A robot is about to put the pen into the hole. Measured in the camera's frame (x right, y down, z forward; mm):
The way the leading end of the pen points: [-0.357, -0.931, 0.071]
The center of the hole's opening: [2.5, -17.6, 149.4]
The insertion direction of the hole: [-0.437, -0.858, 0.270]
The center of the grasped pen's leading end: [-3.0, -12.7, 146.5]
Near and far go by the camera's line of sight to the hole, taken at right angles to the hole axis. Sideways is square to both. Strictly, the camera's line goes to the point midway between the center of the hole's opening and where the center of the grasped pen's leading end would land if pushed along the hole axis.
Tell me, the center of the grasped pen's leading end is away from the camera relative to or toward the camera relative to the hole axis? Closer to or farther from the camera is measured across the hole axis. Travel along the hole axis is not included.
Toward
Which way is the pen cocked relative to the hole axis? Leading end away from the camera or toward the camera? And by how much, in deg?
11.3° toward
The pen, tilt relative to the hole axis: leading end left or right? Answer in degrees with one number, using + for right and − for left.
+6.6
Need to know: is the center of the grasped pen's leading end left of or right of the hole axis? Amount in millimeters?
7.0 mm left
